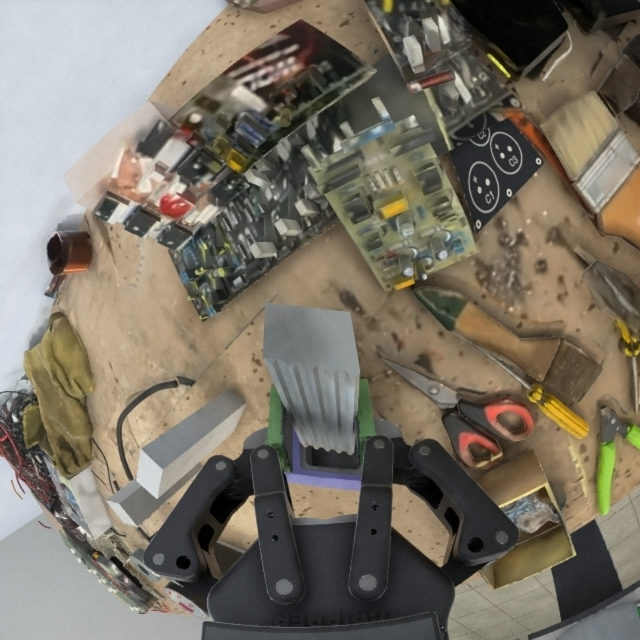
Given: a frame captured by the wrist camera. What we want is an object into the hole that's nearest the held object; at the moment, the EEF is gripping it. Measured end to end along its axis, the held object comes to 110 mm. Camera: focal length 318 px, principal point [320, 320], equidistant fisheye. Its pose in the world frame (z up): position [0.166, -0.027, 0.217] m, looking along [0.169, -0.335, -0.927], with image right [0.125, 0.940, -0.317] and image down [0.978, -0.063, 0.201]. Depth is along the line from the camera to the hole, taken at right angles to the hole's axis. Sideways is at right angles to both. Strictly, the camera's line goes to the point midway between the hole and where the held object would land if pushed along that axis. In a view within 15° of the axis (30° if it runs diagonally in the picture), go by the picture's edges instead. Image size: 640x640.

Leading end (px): [325, 430]
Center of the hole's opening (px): [330, 448]
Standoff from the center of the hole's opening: 7.3 mm
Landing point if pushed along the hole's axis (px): [328, 435]
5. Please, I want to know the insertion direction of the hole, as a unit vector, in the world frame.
[0.85, 0.00, -0.52]
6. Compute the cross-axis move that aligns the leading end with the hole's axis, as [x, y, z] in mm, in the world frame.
[4.8, 3.3, 7.9]
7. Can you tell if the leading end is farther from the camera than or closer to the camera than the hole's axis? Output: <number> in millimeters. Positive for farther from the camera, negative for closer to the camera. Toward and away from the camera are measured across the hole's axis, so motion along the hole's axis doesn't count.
9.4
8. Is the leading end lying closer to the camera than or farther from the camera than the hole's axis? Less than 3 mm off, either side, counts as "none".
Farther
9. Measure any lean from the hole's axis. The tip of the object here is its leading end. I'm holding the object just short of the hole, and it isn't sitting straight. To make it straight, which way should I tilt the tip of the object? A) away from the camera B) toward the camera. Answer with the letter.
B
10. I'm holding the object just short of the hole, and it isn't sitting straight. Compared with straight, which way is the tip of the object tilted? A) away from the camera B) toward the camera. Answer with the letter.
A
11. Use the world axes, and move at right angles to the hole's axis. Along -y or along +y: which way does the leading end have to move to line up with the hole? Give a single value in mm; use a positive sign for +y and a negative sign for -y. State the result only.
3.3
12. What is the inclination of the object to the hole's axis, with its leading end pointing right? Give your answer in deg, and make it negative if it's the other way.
-6
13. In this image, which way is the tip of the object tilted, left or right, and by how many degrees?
Left, 6 degrees
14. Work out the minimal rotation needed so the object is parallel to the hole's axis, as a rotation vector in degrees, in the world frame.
[7, -8, 11]
